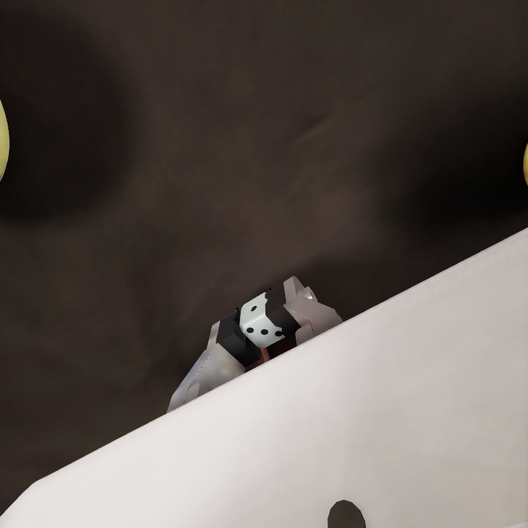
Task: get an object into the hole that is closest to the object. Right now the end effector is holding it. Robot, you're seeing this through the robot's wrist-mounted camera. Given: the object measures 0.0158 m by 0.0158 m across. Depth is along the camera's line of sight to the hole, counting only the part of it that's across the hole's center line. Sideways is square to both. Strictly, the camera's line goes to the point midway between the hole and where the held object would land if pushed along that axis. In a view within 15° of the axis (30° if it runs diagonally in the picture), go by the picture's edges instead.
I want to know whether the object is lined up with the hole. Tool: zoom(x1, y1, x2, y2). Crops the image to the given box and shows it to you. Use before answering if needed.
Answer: zoom(230, 280, 330, 380)
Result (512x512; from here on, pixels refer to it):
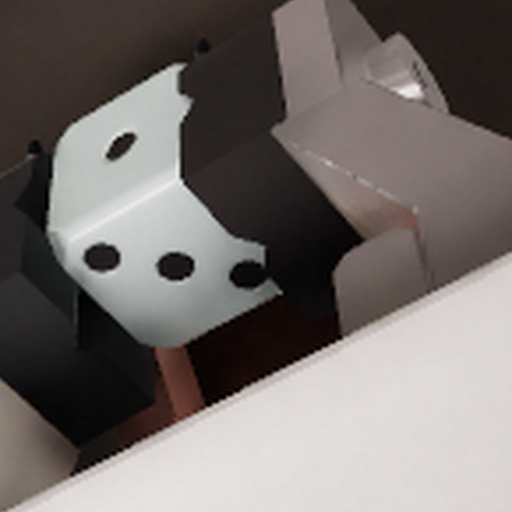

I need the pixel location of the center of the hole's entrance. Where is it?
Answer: (235, 310)

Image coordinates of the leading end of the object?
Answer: (227, 260)

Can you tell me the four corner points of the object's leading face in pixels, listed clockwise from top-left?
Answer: (155, 238), (296, 161), (312, 285), (154, 367)

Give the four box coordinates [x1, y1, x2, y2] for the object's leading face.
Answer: [154, 161, 312, 367]

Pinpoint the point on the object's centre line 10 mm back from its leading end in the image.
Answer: (160, 188)

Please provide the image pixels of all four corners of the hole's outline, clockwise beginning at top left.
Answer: (133, 283), (283, 196), (349, 340), (182, 435)

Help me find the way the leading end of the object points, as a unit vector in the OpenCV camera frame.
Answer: [0.58, 0.71, 0.39]

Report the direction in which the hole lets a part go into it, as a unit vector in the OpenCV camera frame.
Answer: [0.45, 0.62, 0.64]

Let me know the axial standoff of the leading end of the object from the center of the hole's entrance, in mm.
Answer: 6

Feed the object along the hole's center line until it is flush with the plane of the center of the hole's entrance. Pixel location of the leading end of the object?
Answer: (255, 289)

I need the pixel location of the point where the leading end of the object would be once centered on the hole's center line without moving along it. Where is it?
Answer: (206, 280)

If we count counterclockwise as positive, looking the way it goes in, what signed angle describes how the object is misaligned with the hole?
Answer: -9°

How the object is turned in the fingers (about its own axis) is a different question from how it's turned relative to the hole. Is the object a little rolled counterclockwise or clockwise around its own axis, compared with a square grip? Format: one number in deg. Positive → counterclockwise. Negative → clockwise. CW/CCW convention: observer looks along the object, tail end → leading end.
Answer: -1

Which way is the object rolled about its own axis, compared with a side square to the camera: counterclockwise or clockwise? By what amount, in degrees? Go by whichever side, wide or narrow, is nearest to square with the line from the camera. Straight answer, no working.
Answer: 26° clockwise

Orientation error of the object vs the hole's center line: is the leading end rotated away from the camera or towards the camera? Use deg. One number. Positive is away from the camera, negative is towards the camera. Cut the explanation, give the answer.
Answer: -17

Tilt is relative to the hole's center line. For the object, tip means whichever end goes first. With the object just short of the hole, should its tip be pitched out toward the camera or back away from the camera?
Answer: Back away from the camera

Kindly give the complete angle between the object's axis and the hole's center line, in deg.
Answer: 17
